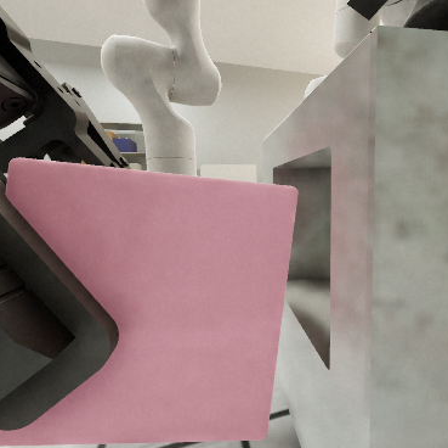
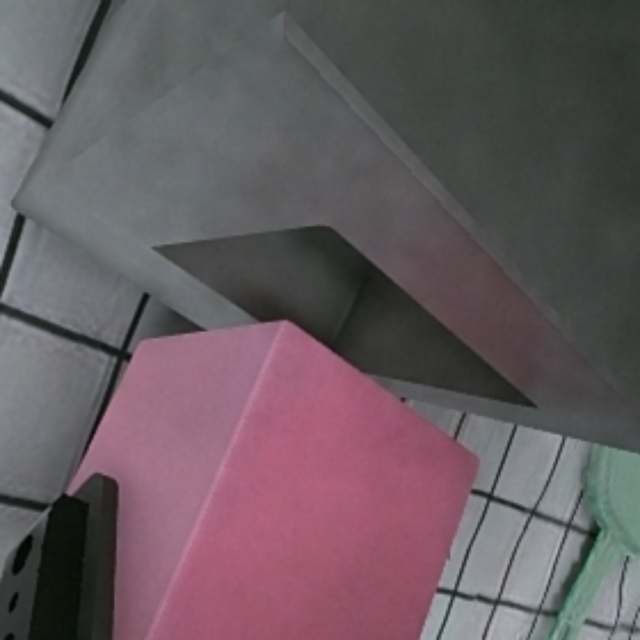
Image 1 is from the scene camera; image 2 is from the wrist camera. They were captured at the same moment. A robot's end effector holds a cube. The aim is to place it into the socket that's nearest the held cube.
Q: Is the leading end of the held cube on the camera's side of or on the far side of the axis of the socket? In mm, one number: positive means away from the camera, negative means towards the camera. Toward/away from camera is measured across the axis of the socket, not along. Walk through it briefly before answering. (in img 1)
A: Img 1: leading end at [262, 274], socket at [292, 238]
Img 2: leading end at [295, 391], socket at [324, 319]
Let g be the gap along the axis, d the offset away from img 1's camera, and s the offset downward in img 1
s ≈ 10.4 mm
In img 1 it looks 9.9 mm out along the axis: 0.95 g + 0.31 d - 0.02 s = 9.9
In img 2 it looks 1.1 mm across the axis (right is positive): -0.93 d - 0.36 s = 1.1
Solving: g = 12.3 mm, d = -5.2 mm
Answer: -5.2
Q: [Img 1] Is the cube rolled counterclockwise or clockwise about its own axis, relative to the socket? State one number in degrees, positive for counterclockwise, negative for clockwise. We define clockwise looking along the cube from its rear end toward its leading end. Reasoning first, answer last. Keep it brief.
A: Across its leading end, its midline runs from [251, 356] to [272, 190]
Matched to the socket, that would run from [251, 354] to [273, 190]
So it's rolled about 2° counterclockwise
Answer: 2
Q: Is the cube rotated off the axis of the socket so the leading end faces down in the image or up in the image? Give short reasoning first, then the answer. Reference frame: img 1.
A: Leading end at [262, 274]
50 mm back along its center line: [84, 258]
If it were straight, that would be at [80, 288]
The difference has a component of 29.7 px up in the image
At about 3.84 px/mm, that's 29.7 / 3.84 = 7.7 mm
Its rear end leans asin(7.7 / 50) = 9° that way, so its leading end points down in the image
Answer: Down
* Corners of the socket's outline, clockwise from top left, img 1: [272, 167], [331, 145], [330, 373], [274, 282]
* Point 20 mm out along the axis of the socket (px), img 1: [234, 241]
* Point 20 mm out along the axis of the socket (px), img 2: [275, 419]
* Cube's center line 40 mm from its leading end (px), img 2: [217, 586]
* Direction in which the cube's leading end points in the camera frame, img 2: [0.40, -0.89, 0.20]
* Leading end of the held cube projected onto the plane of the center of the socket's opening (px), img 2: [323, 336]
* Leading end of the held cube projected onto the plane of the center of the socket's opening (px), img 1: [301, 271]
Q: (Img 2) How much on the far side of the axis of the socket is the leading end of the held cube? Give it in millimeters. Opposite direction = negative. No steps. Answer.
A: 11.6
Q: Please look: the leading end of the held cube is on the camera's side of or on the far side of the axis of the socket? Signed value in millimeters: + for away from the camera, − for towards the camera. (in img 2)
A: 11.6
